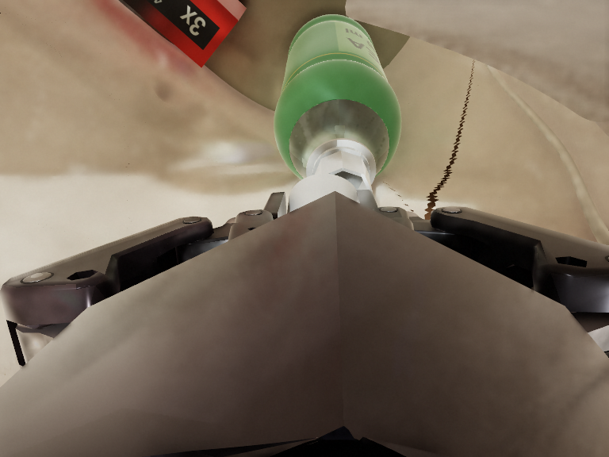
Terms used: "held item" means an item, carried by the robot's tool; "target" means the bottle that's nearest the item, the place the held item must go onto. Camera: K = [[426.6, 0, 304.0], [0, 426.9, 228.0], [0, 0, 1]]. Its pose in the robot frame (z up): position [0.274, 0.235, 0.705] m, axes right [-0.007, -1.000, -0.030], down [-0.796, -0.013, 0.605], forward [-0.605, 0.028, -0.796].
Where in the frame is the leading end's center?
(324, 202)
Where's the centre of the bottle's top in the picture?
(342, 193)
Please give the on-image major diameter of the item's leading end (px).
71 px
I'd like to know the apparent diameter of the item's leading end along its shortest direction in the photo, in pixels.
55 px
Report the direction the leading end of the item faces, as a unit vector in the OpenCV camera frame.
[0.04, -0.68, 0.73]
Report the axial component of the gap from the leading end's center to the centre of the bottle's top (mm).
4 mm
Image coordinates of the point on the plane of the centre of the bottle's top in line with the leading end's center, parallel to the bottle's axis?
(323, 197)
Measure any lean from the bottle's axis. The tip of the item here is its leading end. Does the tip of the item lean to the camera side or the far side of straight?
It leans to the camera side, by 6°.
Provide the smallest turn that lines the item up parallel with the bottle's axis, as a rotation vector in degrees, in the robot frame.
[1, 6, 0]
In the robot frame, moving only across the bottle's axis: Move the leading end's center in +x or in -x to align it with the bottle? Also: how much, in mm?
+x, 2 mm
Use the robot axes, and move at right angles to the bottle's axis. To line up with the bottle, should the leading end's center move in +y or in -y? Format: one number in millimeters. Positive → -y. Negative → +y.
+8
